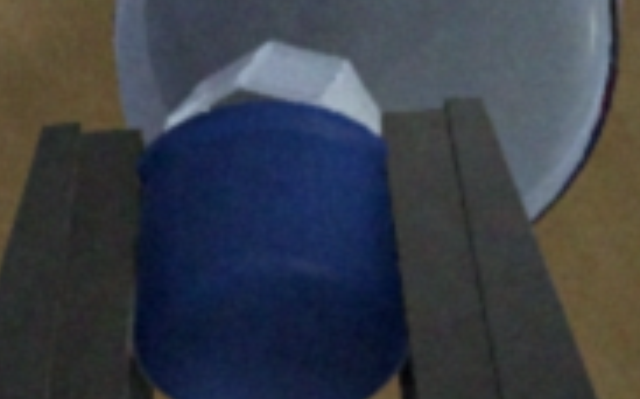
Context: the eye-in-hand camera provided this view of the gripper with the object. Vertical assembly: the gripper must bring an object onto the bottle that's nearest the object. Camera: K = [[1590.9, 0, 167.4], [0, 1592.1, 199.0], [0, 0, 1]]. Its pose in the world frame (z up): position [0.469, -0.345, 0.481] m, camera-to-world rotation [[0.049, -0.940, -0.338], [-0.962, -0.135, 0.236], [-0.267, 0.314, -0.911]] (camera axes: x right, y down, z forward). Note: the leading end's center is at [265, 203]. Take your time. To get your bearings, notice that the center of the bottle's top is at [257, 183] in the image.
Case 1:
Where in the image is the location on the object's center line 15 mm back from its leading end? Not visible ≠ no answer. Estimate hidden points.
[269, 301]
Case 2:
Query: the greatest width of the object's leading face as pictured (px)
284
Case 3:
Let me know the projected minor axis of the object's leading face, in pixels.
193
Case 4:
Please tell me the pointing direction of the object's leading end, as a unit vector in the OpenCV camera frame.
[0.01, -0.73, 0.68]
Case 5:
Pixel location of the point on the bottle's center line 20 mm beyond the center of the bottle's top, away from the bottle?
[219, 237]
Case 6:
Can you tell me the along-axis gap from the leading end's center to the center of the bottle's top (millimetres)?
9
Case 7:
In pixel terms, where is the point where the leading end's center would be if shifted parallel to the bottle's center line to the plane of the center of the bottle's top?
[281, 180]
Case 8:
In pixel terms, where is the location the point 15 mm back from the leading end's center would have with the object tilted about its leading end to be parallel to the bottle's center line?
[237, 246]
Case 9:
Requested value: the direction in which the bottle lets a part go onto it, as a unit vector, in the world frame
[0.00, 0.00, -1.00]
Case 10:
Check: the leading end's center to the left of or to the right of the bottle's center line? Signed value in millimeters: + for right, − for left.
3
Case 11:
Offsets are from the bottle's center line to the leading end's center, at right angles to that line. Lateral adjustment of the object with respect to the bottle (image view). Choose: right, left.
Left
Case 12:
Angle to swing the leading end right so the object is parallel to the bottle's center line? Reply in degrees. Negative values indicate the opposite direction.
13
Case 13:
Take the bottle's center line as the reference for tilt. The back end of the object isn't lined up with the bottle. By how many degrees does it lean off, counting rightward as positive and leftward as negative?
+13°
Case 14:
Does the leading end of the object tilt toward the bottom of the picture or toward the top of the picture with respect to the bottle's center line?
Up
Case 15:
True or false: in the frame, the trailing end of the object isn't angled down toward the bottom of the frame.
False
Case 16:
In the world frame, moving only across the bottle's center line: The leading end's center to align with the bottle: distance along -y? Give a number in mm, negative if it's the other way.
-3
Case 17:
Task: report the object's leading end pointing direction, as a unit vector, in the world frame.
[0.46, 0.25, -0.85]
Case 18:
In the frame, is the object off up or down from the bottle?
up
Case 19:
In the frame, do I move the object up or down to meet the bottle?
down
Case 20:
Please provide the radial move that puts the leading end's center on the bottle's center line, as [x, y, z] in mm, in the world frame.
[-0.9, 3.0, 0.0]
